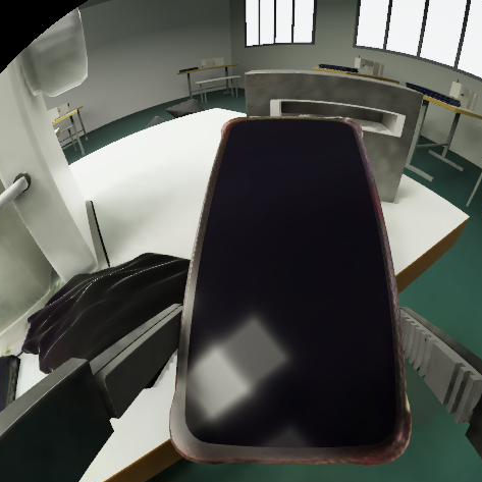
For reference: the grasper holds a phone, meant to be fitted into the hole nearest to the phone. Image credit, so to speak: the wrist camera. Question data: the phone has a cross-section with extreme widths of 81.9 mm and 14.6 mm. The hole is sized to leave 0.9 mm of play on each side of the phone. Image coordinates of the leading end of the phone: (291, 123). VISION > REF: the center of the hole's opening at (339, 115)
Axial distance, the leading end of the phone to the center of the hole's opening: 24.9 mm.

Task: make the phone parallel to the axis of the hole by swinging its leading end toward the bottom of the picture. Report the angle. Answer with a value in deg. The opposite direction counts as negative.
16

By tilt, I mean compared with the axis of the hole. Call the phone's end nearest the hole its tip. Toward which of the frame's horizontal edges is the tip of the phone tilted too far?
Toward the top edge

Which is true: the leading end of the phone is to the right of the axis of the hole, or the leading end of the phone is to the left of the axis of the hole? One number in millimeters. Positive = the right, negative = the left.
-32.9
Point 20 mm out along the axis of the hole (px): (343, 121)
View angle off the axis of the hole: 15 deg
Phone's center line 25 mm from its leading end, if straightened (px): (291, 133)
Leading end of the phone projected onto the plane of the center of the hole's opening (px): (292, 115)
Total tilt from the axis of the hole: 16 deg
